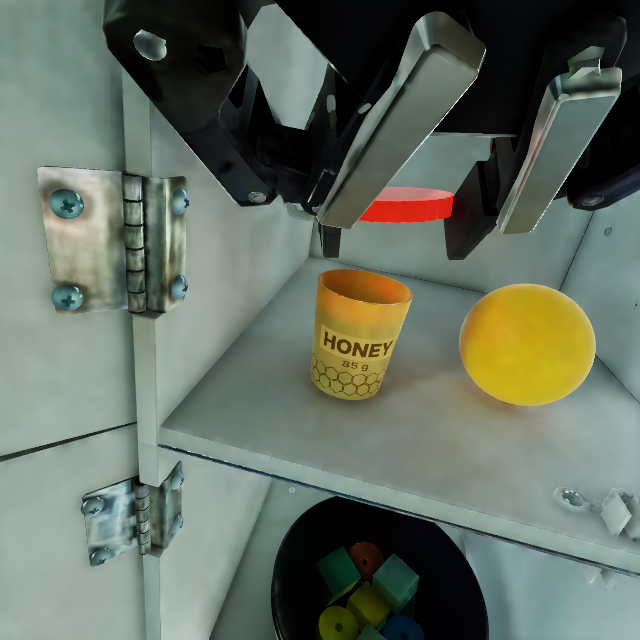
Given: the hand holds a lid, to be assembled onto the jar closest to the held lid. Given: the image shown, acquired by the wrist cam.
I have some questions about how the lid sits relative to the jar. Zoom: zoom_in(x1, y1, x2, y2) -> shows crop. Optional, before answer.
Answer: zoom_in(270, 160, 490, 380)
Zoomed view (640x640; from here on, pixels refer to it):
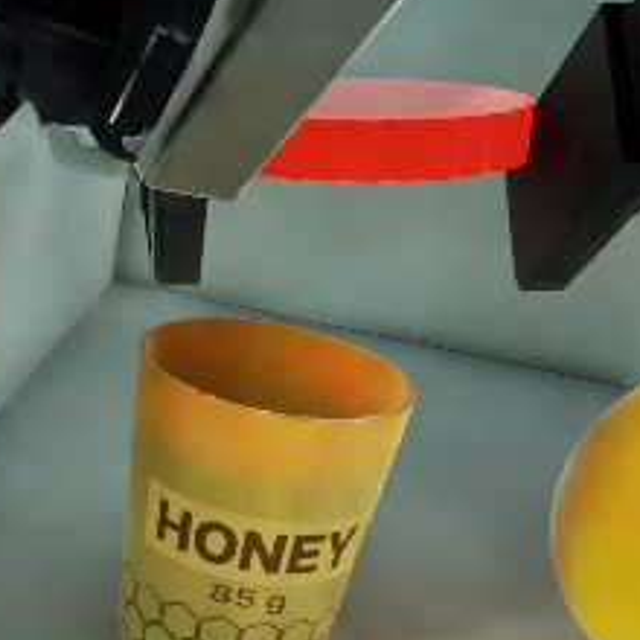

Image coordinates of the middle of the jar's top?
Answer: (276,364)

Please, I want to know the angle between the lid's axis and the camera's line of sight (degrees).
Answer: 81

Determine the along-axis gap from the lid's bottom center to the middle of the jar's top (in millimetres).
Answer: 35.3

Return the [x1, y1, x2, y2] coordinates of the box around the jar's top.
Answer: [139, 316, 415, 421]

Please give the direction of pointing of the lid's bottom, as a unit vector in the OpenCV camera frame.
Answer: [0.01, 0.91, 0.41]

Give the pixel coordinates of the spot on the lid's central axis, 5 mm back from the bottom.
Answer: (352,115)

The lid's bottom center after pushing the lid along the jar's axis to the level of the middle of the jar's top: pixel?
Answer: (299,376)

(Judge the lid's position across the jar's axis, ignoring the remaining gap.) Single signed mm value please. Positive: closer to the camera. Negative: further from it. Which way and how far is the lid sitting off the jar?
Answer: 3.7

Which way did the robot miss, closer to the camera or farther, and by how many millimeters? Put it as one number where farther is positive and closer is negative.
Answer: -3.7 mm

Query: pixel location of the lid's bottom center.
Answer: (350,151)

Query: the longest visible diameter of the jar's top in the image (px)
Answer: 283

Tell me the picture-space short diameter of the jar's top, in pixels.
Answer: 91

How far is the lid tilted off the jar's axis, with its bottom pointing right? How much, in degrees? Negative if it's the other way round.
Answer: 9
